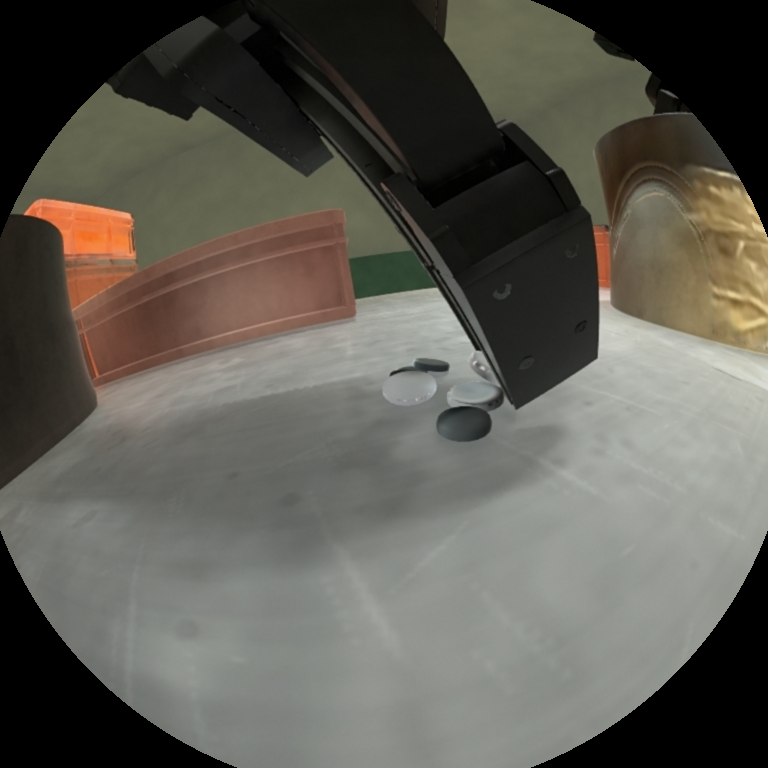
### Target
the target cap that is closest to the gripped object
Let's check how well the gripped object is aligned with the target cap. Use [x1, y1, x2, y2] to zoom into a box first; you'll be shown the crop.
[400, 270, 610, 480]
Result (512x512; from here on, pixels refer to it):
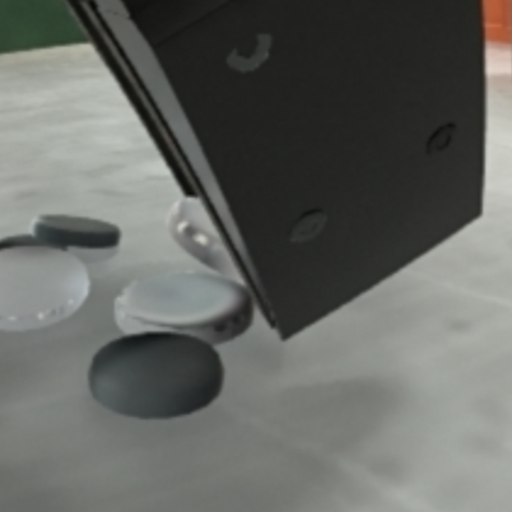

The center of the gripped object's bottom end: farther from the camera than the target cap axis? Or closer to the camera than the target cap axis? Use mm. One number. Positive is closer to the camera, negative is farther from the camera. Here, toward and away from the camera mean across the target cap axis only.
8.6

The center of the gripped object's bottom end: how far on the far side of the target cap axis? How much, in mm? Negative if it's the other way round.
-8.6

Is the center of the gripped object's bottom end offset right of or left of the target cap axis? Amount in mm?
Right, 7.2 mm
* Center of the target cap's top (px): (184, 295)
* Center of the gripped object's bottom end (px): (240, 253)
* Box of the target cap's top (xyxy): [114, 268, 255, 329]
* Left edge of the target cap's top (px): (114, 295)
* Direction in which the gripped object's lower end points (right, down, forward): [-0.25, 0.85, 0.46]
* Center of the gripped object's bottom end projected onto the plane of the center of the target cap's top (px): (239, 325)
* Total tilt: 23.7 degrees
